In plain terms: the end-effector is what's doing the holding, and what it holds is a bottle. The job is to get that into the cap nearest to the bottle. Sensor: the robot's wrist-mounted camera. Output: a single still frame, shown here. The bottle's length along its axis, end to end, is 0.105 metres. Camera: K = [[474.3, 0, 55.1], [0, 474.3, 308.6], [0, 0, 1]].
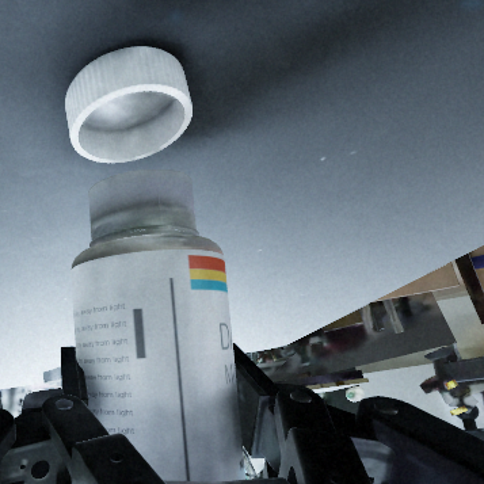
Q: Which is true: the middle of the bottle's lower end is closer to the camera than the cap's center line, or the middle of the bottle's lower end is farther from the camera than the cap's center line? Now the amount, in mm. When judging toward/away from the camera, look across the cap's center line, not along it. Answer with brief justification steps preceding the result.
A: Leading end at [139, 189], cap at [130, 128]
Gap along the axis ≈ 15.8 mm
Pushed straight in, it lands at [131, 148]
Its miss has a component of 19.4 px farther from the camera
Scale that way ≈ 1.68 px/mm
Offset = 19.4 / 1.68 = 11.5 mm
Answer: 11.5 mm farther
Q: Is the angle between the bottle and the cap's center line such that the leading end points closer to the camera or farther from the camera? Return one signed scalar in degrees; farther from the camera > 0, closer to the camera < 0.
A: -8
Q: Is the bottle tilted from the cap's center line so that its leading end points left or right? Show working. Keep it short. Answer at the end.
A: Leading end at [139, 189]
50 mm back along its center line: [150, 335]
If it were straight, that would be at [167, 331]
The difference has a component of 17.6 px left
At about 3.16 px/mm, that's 17.6 / 3.16 = 5.6 mm
Its tail end leans asin(5.6 / 50) = 6° that way, so its leading end points right
Answer: right
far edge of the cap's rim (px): [136, 157]
